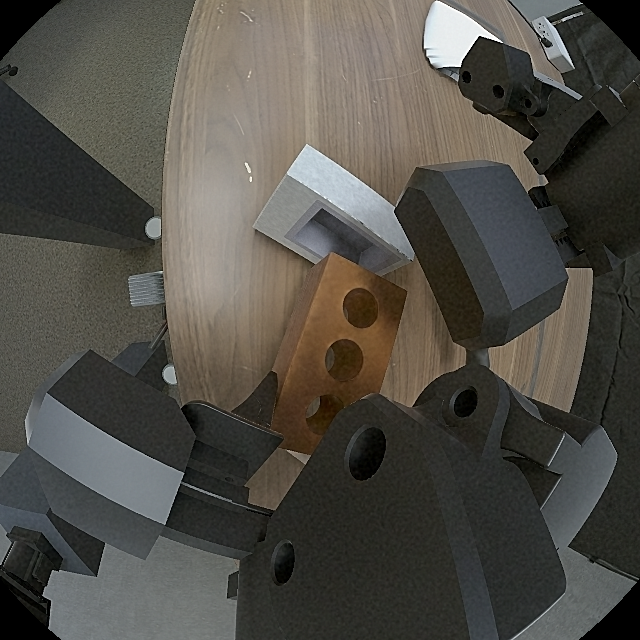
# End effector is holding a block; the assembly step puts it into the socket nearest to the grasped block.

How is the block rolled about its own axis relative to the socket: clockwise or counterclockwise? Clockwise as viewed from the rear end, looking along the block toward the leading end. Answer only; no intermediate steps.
counterclockwise
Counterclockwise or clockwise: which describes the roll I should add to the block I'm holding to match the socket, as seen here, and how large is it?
Clockwise, 6.0°.
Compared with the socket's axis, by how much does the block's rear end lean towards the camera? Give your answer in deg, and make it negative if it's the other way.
-9.2
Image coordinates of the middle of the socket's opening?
(340, 246)
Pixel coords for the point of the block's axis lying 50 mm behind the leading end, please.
(329, 361)
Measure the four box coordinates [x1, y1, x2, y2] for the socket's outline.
[292, 207, 392, 277]
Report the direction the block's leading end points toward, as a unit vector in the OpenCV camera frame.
[0.32, -0.92, 0.21]
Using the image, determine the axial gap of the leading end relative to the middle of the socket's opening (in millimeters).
19.5 mm
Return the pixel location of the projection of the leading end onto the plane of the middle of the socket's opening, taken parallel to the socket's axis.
(364, 254)
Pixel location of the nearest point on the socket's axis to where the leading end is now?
(331, 271)
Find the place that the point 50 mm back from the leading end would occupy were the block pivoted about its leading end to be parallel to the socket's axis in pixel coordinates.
(330, 359)
